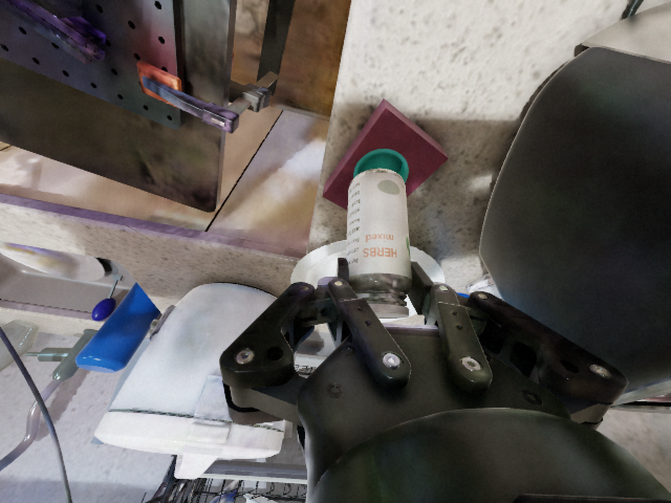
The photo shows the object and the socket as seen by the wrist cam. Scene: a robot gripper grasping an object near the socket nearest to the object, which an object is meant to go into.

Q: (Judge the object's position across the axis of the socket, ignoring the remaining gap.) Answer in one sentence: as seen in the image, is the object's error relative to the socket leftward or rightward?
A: Its error is leftward.
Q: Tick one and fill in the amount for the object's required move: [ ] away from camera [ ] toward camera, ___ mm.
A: Away from camera, 14.2 mm
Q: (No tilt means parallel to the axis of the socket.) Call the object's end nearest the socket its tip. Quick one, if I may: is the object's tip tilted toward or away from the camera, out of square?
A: Toward
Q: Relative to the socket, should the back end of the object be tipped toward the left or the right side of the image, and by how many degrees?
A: Toward the right side, 3.8 degrees
